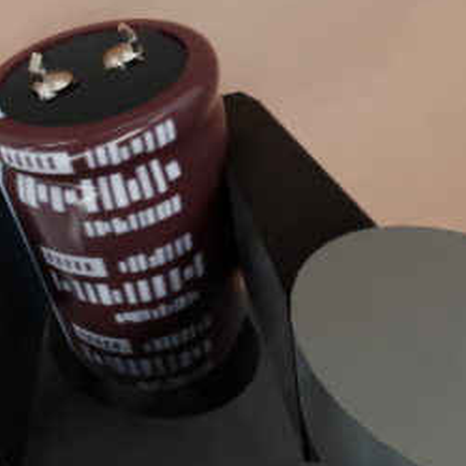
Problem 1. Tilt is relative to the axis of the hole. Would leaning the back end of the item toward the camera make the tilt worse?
Yes
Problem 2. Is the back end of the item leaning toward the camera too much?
Yes
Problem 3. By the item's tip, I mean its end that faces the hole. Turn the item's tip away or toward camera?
toward
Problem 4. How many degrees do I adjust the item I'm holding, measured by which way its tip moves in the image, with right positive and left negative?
-10.3°
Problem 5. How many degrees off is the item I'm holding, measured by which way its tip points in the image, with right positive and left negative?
10.3°
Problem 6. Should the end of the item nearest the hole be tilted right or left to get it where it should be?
left
